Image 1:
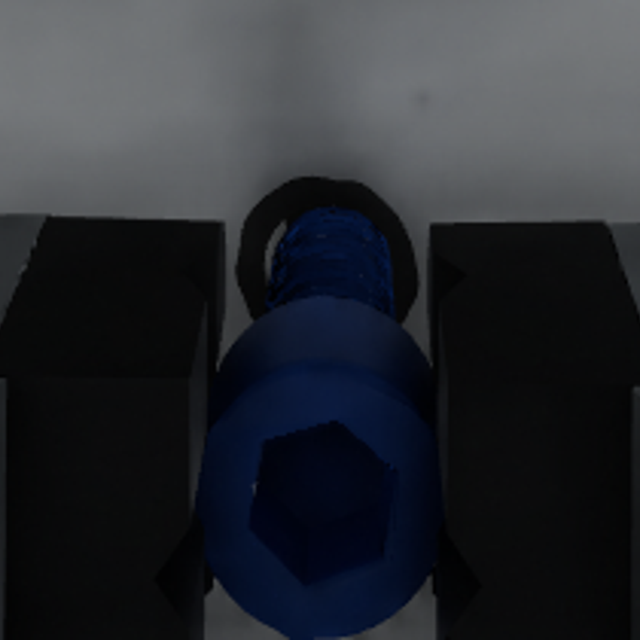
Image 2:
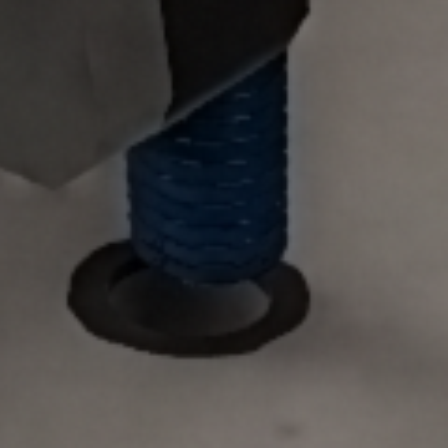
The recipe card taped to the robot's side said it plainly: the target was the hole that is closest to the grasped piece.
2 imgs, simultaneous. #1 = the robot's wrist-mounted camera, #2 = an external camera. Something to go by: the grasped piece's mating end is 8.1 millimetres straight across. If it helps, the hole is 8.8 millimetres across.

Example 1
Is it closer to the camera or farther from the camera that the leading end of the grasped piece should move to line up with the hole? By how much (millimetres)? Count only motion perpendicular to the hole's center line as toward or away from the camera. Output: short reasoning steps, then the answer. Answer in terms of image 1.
Image 1: leading end at [332, 265], hole at [326, 267]
Image 2: leading end at [209, 244], hole at [189, 292]
Let g be the gap along the axis, d the offset away from image 1's camera, and s the offset to the right in image 1
s ≈ 0.4 mm
In image 1 it looks -0.2 mm out along the axis: 0.45 g + 0.89 d = -0.2
In image 2 it looks 2.6 mm out along the axis: 0.84 g + 0.42 d - 0.34 s = 2.6
Solving: g = 4.5 mm, d = -2.5 mm
So: Farther, 2.5 mm

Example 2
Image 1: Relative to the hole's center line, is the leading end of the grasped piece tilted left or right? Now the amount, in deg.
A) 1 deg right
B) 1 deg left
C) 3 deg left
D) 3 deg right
C
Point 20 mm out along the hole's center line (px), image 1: [295, 443]
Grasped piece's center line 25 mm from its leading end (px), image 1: [322, 467]
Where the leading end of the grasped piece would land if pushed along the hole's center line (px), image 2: [214, 314]
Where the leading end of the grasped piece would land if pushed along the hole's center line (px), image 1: [337, 234]
